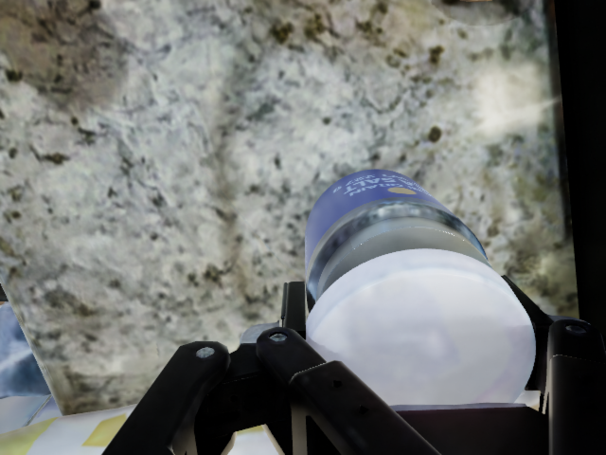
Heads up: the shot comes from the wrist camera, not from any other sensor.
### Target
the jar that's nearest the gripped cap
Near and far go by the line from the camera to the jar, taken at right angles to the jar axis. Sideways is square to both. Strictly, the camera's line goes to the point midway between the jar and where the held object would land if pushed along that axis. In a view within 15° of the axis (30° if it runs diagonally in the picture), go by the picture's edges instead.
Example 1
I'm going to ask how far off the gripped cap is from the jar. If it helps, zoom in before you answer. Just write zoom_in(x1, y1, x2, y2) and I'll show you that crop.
zoom_in(256, 90, 606, 440)
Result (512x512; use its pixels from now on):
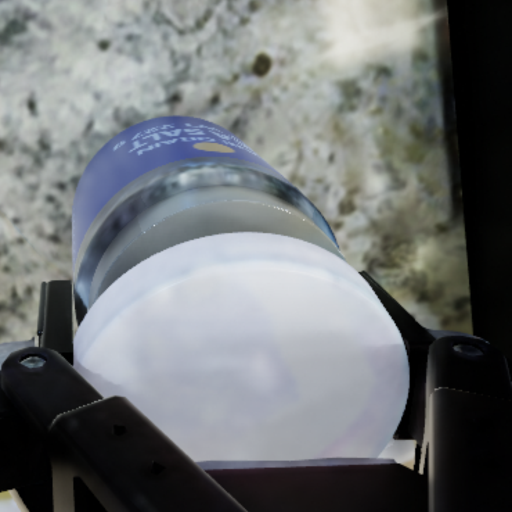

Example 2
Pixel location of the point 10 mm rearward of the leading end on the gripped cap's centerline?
(236, 406)

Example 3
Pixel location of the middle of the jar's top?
(223, 328)

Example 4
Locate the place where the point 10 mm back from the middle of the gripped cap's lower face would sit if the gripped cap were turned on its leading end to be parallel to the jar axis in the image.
(237, 399)

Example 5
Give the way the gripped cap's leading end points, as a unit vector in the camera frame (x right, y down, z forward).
[-0.01, -0.43, 0.91]

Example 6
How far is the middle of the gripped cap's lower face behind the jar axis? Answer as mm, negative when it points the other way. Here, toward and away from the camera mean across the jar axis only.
4.6

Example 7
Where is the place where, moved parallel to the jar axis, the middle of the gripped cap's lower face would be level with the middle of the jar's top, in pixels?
(216, 352)

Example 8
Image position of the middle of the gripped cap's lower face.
(225, 372)

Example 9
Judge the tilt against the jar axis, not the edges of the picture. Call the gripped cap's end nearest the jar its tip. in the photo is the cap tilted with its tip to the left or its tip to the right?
right

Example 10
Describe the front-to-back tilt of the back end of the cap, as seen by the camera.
Leaning away from the camera

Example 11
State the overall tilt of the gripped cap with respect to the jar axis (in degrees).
9
